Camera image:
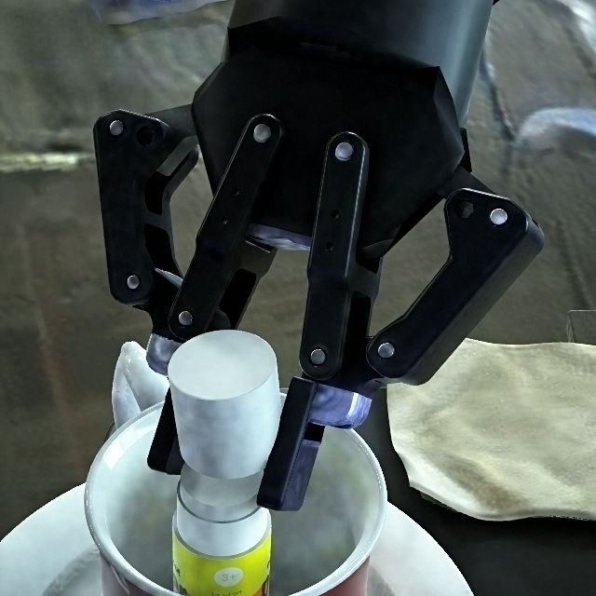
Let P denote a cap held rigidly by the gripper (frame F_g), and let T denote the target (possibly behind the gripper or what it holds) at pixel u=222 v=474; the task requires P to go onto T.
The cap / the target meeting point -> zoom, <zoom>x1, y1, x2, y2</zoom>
<zoom>130, 300, 380, 550</zoom>
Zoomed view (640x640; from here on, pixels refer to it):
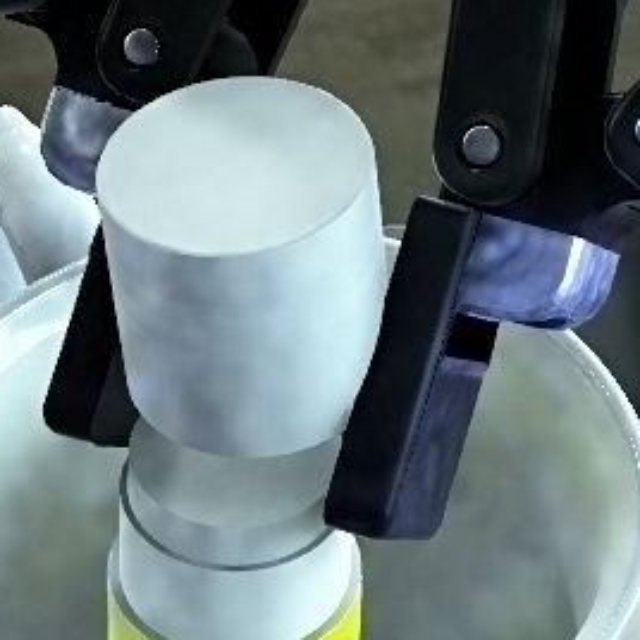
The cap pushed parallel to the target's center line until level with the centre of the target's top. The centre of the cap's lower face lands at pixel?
(260, 437)
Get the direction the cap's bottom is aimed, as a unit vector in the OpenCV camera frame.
[0.07, 0.79, 0.61]
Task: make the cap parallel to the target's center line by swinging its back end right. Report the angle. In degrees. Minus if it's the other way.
6
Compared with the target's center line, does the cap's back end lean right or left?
left
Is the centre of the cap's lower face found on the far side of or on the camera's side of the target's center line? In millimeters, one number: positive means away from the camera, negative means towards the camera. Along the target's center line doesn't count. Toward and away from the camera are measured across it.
1.4
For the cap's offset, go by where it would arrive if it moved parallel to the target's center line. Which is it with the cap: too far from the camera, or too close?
Too far from the camera, 1.4 mm.
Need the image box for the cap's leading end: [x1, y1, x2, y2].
[127, 272, 395, 459]
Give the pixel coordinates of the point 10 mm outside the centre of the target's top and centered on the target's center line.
(236, 384)
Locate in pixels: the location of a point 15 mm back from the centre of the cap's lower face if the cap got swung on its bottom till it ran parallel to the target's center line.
(262, 266)
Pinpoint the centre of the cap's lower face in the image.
(261, 362)
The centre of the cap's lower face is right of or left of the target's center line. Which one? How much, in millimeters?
2.7 mm right
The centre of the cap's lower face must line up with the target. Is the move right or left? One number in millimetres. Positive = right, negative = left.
-2.7
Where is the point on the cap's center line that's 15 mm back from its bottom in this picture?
(248, 264)
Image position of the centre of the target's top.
(235, 445)
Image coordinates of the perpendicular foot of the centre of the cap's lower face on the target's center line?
(236, 371)
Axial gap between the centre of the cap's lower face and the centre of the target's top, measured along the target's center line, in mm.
12.0 mm
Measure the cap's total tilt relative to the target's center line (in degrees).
6
